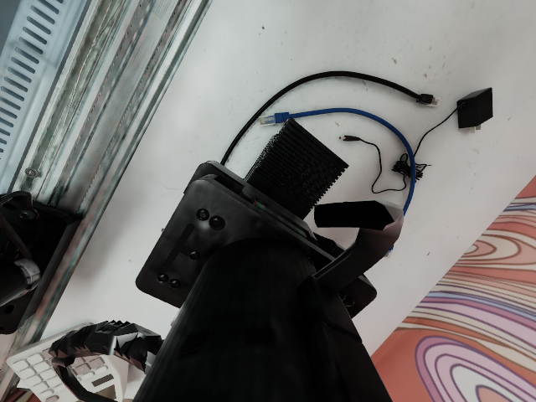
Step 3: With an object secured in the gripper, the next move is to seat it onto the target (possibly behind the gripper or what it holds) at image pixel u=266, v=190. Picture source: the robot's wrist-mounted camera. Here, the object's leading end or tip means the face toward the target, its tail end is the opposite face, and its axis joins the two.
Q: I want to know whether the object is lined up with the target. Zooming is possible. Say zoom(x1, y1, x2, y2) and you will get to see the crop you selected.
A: zoom(170, 90, 380, 300)
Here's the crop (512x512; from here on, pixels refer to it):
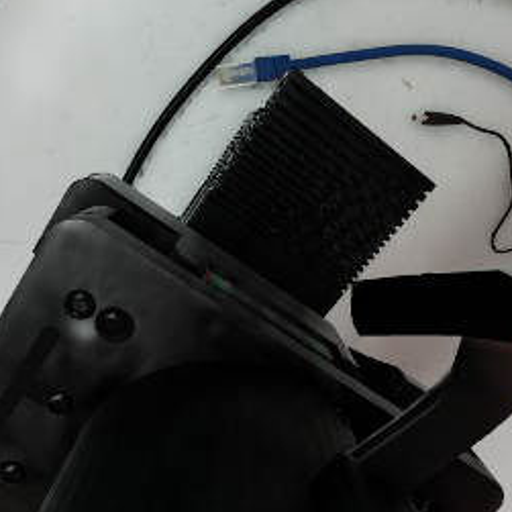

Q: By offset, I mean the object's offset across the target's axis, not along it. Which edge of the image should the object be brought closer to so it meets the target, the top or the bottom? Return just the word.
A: bottom

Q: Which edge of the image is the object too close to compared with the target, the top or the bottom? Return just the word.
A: top

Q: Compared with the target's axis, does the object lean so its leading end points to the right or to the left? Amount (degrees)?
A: 10° right

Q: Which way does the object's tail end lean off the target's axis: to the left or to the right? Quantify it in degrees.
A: 10° left

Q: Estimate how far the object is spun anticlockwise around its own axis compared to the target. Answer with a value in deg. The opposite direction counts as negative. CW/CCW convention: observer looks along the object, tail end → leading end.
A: 0

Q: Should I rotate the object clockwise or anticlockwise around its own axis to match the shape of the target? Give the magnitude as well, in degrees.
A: 0°

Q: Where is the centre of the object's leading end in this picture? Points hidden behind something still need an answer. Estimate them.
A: (246, 265)

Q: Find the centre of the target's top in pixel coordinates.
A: (235, 245)

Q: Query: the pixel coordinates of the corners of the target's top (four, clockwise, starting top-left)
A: (260, 105), (348, 178), (214, 363), (121, 312)

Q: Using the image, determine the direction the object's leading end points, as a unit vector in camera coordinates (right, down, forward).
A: [-0.02, -0.31, 0.95]

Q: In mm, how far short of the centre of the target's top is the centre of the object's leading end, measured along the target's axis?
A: Can't tell exactly from this far: roughly 42 to 66 mm. A closer look would settle it.

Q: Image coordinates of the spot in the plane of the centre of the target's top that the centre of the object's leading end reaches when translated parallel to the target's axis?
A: (226, 241)
